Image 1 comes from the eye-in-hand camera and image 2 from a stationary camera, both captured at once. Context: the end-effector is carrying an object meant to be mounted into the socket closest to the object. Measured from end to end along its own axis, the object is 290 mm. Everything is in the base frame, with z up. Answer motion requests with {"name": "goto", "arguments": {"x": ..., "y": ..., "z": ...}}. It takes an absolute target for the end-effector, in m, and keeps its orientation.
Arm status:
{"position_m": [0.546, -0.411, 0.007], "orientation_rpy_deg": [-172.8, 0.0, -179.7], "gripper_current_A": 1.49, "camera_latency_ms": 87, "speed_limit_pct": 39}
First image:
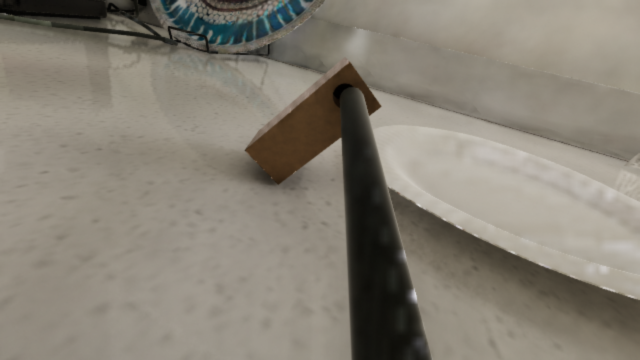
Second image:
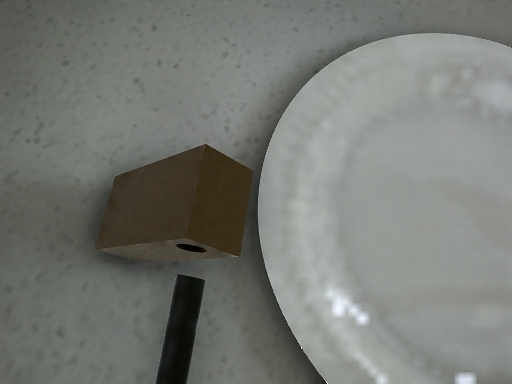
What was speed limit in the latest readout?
39%
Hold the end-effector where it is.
{"name": "goto", "arguments": {"x": 0.546, "y": -0.411, "z": 0.007}}
